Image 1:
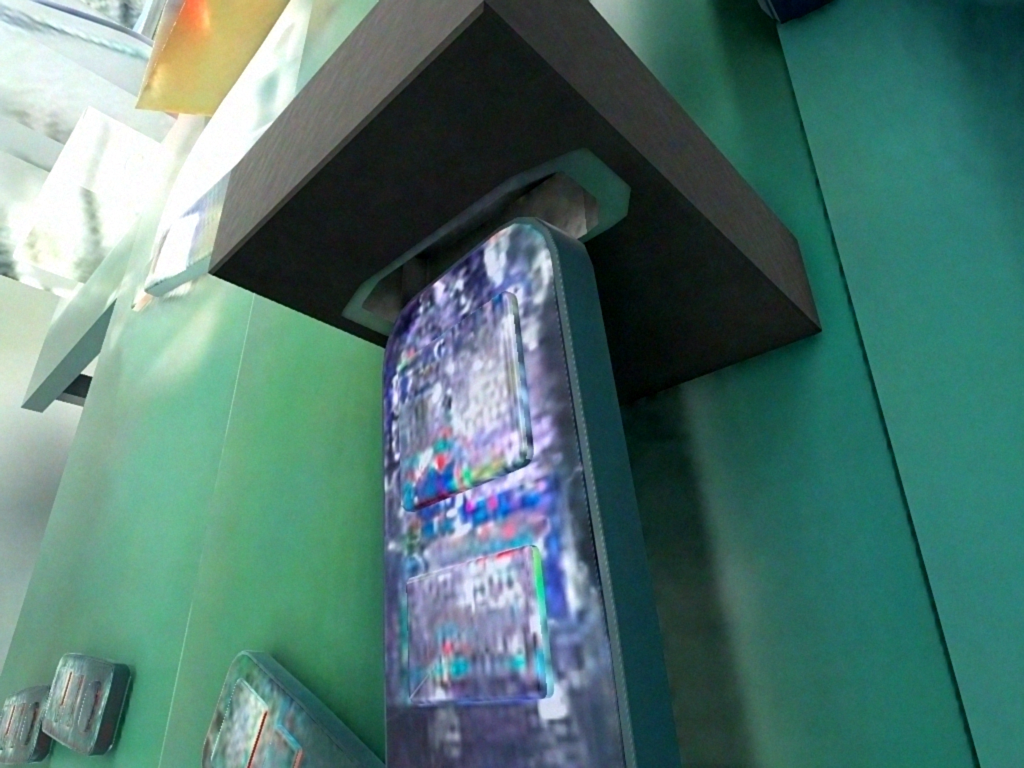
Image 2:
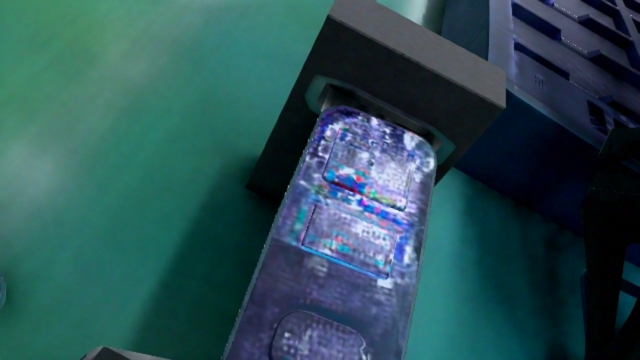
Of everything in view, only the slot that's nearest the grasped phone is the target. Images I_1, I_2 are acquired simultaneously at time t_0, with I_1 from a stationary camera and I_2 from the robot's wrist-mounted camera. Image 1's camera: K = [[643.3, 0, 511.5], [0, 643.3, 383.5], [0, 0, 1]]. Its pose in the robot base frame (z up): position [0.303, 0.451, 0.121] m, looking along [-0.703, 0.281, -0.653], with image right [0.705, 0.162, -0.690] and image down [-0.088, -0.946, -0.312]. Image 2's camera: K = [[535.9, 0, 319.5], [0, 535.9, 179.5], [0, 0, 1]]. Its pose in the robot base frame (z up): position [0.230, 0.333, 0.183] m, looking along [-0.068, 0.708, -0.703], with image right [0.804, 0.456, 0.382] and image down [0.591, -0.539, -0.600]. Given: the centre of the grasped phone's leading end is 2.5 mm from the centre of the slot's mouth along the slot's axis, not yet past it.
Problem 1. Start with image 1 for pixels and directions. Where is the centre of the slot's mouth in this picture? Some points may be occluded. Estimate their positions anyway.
x=470, y=262
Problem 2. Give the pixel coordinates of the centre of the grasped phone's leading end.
x=471, y=271
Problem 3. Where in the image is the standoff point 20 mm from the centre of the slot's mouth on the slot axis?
x=469, y=363
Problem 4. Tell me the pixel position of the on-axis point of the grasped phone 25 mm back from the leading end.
x=482, y=406
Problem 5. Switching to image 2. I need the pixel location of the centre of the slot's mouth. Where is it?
x=379, y=122
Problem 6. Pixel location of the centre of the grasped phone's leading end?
x=380, y=127
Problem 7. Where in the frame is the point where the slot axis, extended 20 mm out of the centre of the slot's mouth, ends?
x=370, y=156
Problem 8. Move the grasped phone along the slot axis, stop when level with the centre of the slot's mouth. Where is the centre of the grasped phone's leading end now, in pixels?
x=381, y=123
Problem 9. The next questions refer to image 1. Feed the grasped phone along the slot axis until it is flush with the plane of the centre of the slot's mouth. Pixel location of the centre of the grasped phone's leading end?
x=472, y=259
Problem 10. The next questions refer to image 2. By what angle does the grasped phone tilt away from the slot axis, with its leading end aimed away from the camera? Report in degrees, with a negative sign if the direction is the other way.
-5
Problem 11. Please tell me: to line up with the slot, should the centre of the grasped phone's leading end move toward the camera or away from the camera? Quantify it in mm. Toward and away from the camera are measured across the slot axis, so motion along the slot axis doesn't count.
0 mm
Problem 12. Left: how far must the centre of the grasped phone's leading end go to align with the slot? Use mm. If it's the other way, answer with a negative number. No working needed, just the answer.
1
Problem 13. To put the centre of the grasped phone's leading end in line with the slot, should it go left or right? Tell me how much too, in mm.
left, 1 mm
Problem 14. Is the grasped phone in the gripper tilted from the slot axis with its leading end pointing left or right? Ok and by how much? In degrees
right, 1°
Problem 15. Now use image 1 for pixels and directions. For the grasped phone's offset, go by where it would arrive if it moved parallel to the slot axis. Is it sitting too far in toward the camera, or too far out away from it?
Too far in toward the camera
